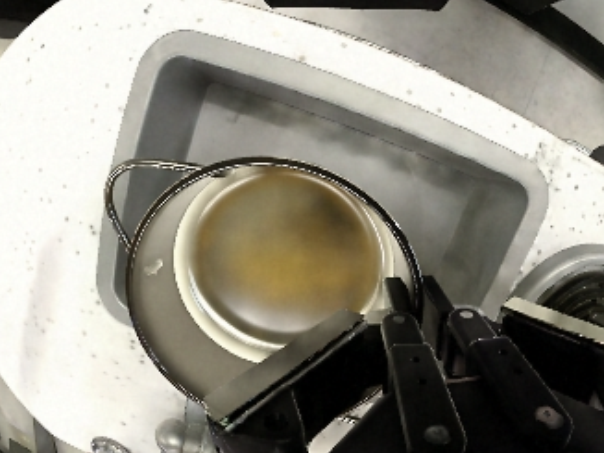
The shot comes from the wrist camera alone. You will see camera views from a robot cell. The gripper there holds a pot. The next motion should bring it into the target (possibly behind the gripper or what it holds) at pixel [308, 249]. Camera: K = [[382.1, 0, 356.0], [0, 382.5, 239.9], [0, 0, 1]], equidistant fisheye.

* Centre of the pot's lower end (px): (284, 263)
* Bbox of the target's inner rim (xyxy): [110, 50, 536, 399]
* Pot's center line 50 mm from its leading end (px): (271, 306)
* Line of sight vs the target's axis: 20 degrees
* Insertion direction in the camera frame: [-0.07, -0.31, 0.95]
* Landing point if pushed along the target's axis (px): (284, 261)

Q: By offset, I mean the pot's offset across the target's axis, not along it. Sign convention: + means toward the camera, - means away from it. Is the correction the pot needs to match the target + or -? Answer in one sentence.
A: The correction is +.

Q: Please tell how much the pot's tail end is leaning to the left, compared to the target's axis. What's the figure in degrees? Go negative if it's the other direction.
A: 0
